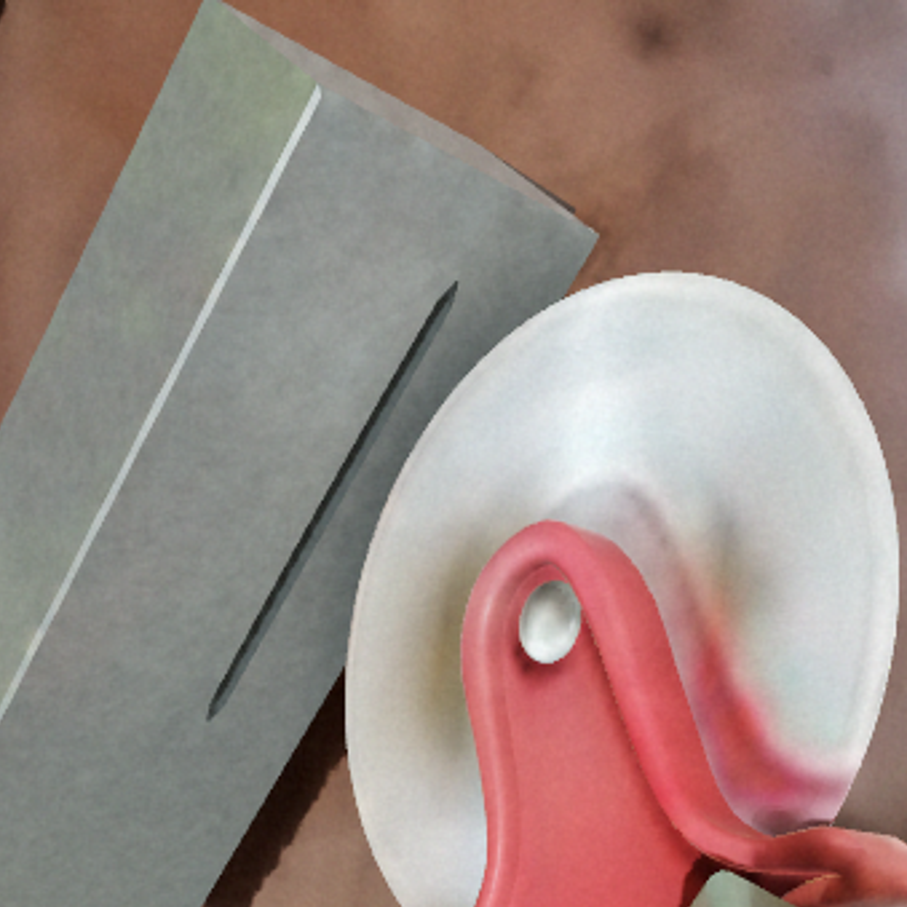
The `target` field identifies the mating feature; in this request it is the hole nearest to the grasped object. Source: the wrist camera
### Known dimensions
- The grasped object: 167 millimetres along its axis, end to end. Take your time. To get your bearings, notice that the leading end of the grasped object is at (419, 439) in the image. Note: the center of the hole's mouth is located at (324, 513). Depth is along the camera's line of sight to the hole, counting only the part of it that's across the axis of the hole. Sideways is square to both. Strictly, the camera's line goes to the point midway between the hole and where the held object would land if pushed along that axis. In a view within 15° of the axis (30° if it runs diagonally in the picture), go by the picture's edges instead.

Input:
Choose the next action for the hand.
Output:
Swing the grasped object's tail end 3° to the right, pivoting on its leading end. Move the grasped object 13.4 mm to the left and 2.2 mm further from the camera. Then slide it straight in.
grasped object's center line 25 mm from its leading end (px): (525, 567)
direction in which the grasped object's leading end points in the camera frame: [-0.47, -0.61, 0.64]
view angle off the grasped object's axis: 41°
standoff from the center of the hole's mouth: 4.0 mm
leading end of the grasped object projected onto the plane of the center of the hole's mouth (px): (403, 422)
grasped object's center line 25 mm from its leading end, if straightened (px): (537, 561)
